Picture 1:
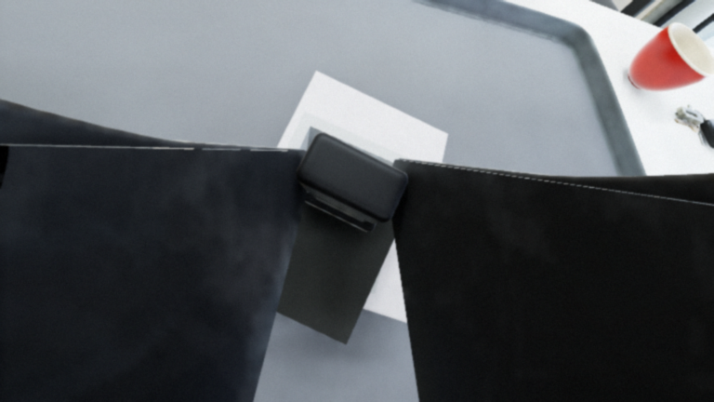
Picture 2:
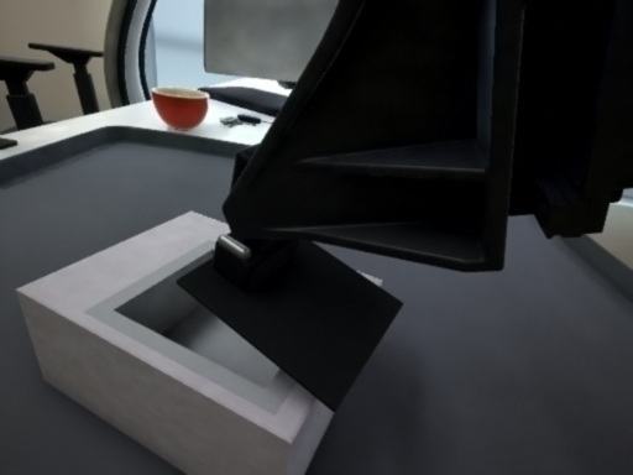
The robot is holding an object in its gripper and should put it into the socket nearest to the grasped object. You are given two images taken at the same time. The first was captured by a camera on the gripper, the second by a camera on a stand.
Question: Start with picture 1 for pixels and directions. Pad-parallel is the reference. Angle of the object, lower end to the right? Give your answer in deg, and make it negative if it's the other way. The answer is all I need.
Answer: 0
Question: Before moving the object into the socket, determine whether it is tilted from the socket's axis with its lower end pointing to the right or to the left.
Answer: right
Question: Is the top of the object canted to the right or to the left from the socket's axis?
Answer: left
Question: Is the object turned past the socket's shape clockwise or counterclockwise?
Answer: clockwise
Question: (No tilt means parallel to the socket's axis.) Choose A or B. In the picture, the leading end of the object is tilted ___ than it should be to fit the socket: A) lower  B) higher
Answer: B
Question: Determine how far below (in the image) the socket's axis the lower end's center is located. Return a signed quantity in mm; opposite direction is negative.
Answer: 29.8
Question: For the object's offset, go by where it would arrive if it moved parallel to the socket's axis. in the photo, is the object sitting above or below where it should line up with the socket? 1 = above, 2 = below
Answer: 2
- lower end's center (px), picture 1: (322, 243)
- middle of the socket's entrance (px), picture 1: (337, 196)
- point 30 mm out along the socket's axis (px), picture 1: (348, 178)
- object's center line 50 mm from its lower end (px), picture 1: (311, 257)
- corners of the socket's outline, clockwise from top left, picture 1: (310, 126), (398, 165), (367, 275), (258, 236)
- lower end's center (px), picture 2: (298, 295)
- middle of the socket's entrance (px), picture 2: (232, 302)
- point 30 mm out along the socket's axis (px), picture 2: (234, 245)
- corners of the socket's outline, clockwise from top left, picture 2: (112, 310), (212, 249), (333, 296), (265, 388)
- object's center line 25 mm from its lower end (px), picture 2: (316, 250)
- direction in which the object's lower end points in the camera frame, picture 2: [-0.28, 0.74, 0.62]
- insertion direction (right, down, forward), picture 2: [-0.14, 0.87, 0.47]
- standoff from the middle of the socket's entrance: 18.3 mm
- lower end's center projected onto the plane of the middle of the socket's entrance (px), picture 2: (293, 330)
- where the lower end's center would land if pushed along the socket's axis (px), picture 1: (318, 247)
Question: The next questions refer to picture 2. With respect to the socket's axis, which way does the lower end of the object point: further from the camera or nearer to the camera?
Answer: further
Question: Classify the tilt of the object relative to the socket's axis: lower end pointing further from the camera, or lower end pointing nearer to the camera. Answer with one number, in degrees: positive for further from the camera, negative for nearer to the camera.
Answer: 12
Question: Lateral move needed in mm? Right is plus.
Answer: -27.3 mm
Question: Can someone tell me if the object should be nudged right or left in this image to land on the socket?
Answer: It should be nudged left.
